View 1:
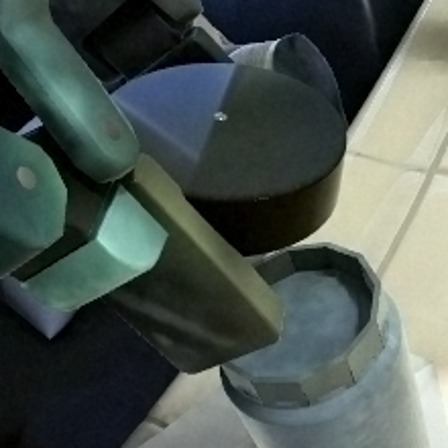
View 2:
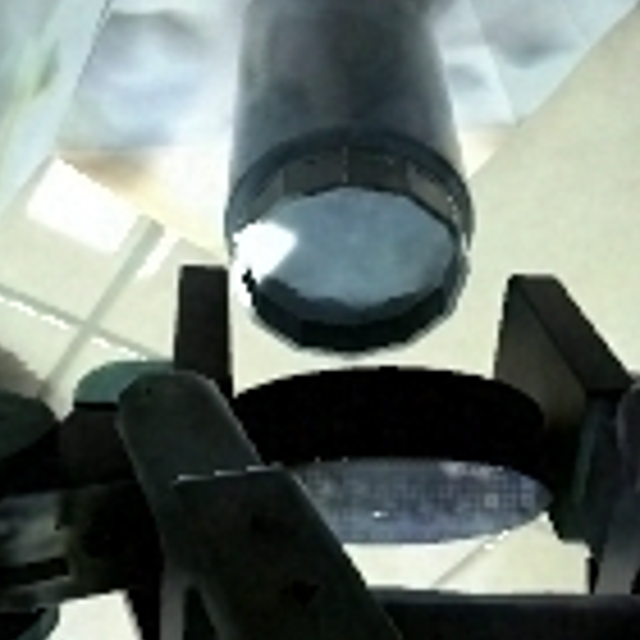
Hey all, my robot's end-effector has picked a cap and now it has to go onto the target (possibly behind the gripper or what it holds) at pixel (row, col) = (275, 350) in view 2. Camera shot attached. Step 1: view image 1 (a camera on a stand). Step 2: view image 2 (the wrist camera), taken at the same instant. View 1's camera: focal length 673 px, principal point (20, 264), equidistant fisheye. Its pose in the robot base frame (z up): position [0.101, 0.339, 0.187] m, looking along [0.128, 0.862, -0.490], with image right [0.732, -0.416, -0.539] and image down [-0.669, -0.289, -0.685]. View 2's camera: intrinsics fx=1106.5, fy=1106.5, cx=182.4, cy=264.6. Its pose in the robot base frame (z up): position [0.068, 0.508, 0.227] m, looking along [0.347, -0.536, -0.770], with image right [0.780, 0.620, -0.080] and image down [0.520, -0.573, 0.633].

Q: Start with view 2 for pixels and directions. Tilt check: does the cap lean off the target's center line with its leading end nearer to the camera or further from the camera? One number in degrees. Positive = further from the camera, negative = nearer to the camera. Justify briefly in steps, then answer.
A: If it were straight, the cap would be seen about 47° from end-on
It's seen about 72° from end-on
Its rear end leans 72 - 47 = 25° further from the camera, so its leading end points nearer to the camera
Answer: -25
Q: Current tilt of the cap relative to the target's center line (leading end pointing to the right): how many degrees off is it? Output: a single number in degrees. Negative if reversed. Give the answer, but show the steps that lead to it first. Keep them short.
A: Leading end at (375, 422)
10 mm back along its center line: (378, 494)
If it were straight, that would be at (379, 479)
The difference has a component of 1.7 px to the left
At about 7.67 px/mm, that's 1.7 / 7.67 = 0.2 mm
Its rear end leans asin(0.2 / 10) = 1° that way, so its leading end points to the right
Answer: 1
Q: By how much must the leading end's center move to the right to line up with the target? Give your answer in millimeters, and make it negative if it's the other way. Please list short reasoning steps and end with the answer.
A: Leading end at (375, 422), target at (350, 275)
Gap along the axis ≈ 35.0 mm
Pushed straight on, it lands at (363, 262)
Its miss has a component of 14.4 px to the right
Scale that way ≈ 6.21 px/mm
Offset = 14.4 / 6.21 = 2.3 mm
Answer: -2.3
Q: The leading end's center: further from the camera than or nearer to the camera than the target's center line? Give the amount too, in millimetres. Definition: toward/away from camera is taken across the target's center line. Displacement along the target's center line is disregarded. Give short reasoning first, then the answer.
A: View 2: leading end at (375, 422), target at (350, 275)
View 1: leading end at (218, 176), target at (292, 307)
Let g be the gap along the axis, d the offset away from view 2's camera, and s the offset to the right in view 2
s ≈ 2.3 mm
In view 2 it looks 20.4 mm out along the axis: 0.64 g + 0.77 d - 0.01 s = 20.4
In view 1 it looks 26.8 mm out along the axis: 0.71 g - 0.15 d + 0.69 s = 26.8
Solving: g = 35.0 mm, d = -2.5 mm
Answer: 2.5 mm nearer
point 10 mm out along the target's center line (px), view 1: (278, 274)
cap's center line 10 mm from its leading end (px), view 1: (219, 129)
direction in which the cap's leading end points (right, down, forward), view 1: [0.16, 0.73, 0.67]
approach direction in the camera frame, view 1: [0.54, 0.68, 0.49]
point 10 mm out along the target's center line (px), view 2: (352, 316)
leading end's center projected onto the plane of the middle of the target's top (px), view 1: (280, 303)
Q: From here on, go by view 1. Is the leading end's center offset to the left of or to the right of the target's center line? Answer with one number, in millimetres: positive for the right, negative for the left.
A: -2.0
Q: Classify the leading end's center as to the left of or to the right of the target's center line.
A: left
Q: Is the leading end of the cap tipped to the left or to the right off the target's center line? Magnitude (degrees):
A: 23° left
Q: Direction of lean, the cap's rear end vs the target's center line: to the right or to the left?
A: right
